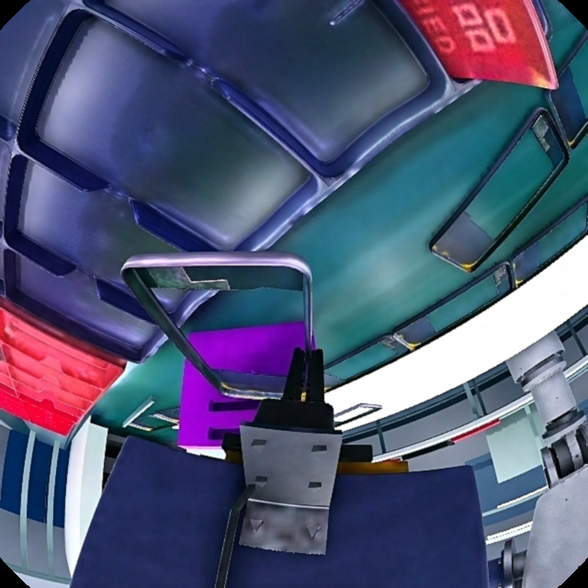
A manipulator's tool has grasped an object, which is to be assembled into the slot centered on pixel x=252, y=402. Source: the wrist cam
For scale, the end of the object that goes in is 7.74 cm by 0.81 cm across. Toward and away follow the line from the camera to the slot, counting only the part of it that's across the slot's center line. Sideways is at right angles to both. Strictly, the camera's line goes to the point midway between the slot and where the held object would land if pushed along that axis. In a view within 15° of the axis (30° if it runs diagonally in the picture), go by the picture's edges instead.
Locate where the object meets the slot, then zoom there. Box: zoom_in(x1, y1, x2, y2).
zoom_in(120, 190, 430, 500)
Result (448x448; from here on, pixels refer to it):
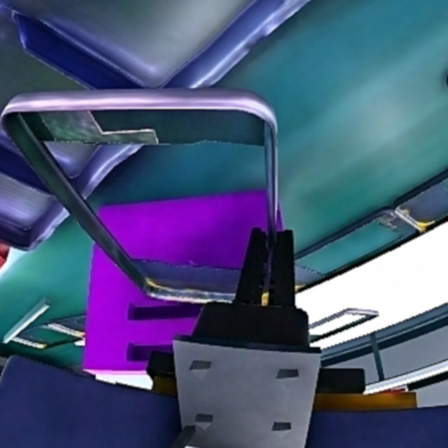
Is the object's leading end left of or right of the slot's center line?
Right
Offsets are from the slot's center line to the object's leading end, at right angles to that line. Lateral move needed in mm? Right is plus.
-13.7 mm
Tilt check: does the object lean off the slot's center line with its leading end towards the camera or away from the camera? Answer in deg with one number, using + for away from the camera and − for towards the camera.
3
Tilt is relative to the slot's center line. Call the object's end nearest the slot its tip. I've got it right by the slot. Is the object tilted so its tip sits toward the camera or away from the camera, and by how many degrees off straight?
Tip away from the camera, 3°
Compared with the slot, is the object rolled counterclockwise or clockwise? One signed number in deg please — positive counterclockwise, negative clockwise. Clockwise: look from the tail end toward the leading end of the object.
-10
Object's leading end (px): x=210, y=298
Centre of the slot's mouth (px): x=190, y=307
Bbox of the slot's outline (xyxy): [127, 292, 256, 320]
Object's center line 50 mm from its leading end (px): x=195, y=270
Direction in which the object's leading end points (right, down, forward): [0.05, 0.60, 0.79]
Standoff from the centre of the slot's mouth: 8.8 mm
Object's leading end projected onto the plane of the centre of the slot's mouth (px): x=212, y=302
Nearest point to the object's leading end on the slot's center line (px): x=187, y=303
